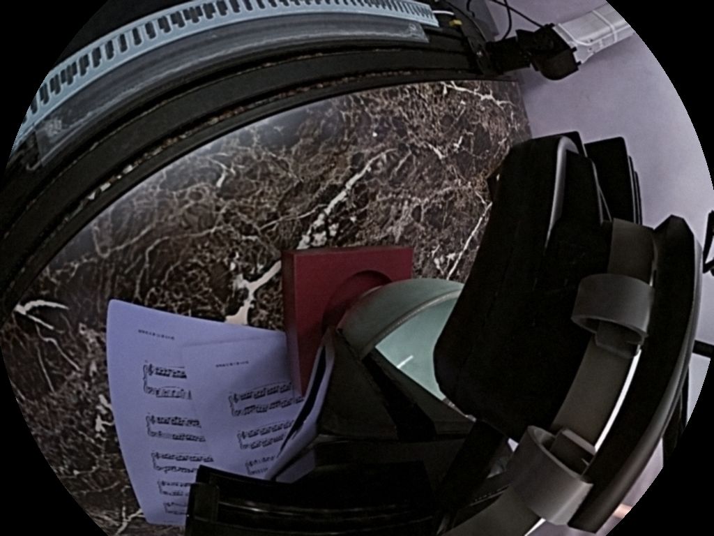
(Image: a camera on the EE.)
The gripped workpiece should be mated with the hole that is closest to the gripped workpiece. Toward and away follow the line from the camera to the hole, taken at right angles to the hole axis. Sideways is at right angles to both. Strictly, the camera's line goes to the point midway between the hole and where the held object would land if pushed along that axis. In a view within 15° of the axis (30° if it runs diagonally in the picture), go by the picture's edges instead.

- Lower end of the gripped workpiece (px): [376, 318]
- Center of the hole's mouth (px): [364, 318]
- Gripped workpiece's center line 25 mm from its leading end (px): [392, 340]
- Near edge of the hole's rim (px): [327, 299]
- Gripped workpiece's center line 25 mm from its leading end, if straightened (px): [399, 330]

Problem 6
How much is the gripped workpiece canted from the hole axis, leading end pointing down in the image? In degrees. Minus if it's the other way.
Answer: -18

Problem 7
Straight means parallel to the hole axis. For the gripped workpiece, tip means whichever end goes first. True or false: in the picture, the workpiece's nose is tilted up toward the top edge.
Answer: True

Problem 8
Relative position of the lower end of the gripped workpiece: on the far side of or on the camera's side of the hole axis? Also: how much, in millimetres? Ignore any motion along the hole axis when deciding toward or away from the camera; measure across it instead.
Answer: 0.3 mm to the far side

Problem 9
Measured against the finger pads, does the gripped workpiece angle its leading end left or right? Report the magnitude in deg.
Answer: 14 degrees left
